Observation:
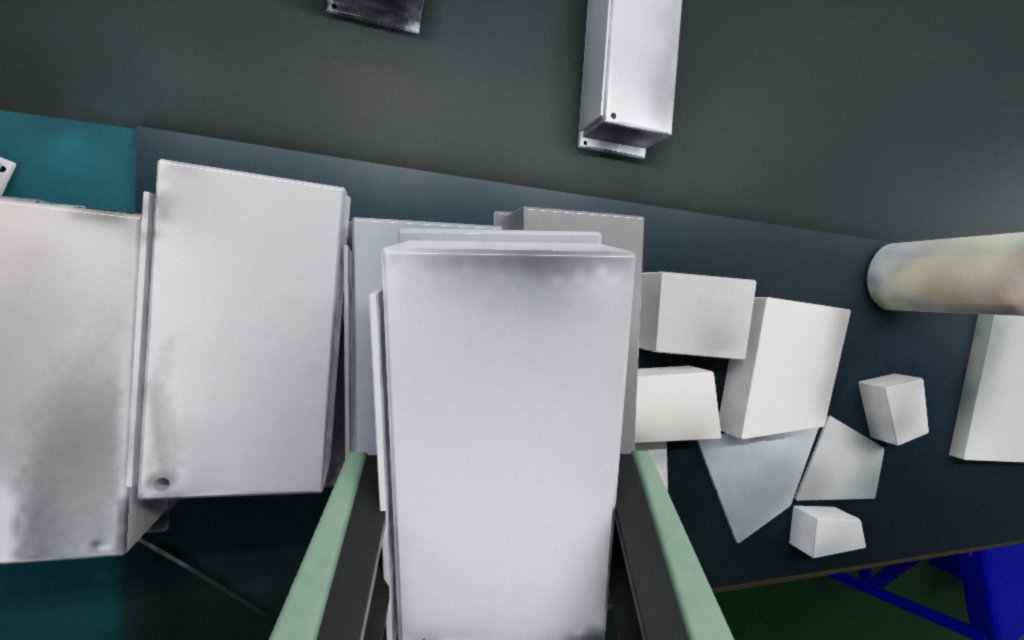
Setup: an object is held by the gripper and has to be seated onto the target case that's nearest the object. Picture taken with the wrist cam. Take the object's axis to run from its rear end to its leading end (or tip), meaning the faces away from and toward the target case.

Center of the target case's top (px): (426,368)
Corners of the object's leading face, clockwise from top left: (397,228), (601,231), (579,582), (410,585)
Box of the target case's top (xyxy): [341, 216, 503, 520]
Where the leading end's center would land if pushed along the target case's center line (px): (474,398)
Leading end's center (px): (498,423)

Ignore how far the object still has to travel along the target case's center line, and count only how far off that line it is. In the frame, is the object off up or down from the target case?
down

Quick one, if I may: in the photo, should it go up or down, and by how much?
Up, 11.6 mm
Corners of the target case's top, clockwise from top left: (341,216), (503,225), (500,500), (344,520)

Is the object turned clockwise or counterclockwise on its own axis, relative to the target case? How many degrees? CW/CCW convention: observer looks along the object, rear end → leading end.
1° counterclockwise

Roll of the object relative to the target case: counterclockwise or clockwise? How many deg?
1° counterclockwise
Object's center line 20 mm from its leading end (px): (499,459)
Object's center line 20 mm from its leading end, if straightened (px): (519,446)

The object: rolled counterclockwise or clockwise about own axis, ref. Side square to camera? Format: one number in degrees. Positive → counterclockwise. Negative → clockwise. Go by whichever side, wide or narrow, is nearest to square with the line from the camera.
-3

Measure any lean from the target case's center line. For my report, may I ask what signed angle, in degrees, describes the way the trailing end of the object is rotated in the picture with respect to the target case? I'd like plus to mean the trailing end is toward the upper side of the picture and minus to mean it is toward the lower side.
-9°

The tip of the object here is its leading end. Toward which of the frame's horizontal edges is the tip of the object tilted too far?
Toward the top edge
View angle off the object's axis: 26°

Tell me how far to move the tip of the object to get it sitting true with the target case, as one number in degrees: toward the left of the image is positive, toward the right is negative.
14°

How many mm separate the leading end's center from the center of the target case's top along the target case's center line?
Can't tell exactly from nearly end-on: probably 28 to 45 mm. A look from the side would settle it.
